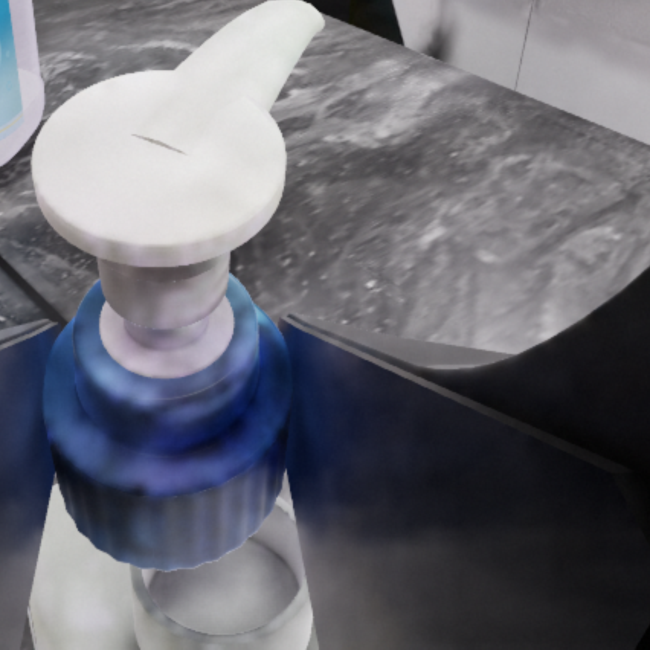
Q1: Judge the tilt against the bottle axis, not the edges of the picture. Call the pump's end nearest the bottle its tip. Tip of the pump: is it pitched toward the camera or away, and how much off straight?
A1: Away, 14°
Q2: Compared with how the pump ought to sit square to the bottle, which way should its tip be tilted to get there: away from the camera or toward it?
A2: Toward it
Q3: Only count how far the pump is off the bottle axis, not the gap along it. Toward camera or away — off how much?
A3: 3 mm away from the camera.
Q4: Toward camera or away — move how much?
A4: 3 mm toward the camera.
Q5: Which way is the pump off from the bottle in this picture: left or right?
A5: left
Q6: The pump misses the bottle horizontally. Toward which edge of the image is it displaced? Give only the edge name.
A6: left
